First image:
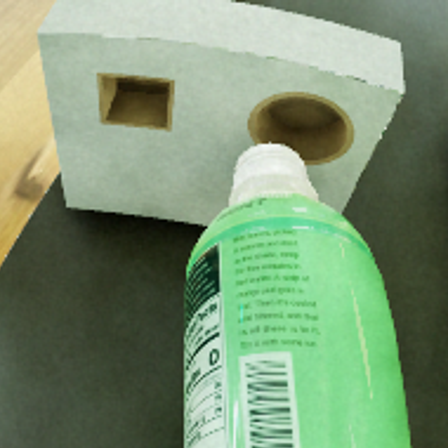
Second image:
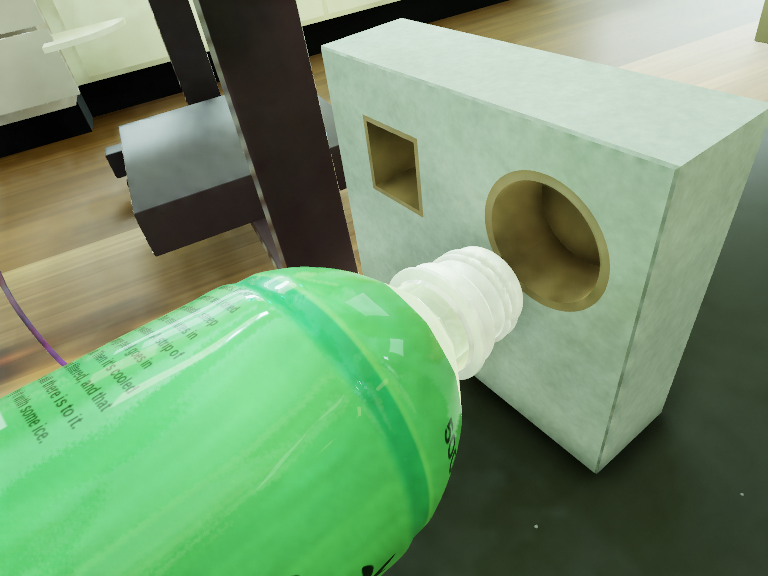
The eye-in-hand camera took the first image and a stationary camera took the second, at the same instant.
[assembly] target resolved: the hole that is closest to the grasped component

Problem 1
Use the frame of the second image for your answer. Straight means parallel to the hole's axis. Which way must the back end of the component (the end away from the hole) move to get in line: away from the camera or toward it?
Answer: Away from the camera
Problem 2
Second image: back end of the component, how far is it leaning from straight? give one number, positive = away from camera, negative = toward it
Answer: -10°
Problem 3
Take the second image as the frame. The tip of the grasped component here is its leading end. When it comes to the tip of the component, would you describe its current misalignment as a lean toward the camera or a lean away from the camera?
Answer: Away
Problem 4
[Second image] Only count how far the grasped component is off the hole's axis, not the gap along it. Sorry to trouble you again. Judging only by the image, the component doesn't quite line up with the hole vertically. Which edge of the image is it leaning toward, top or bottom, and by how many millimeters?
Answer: Bottom, 1.5 mm
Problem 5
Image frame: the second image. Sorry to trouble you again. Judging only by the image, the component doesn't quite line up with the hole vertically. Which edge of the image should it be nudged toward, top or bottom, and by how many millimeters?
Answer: Top, 1.5 mm
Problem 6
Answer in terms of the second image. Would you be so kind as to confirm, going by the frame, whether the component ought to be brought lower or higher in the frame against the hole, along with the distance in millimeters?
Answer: Higher, 1.5 mm
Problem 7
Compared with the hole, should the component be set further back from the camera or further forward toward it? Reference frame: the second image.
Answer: Further forward
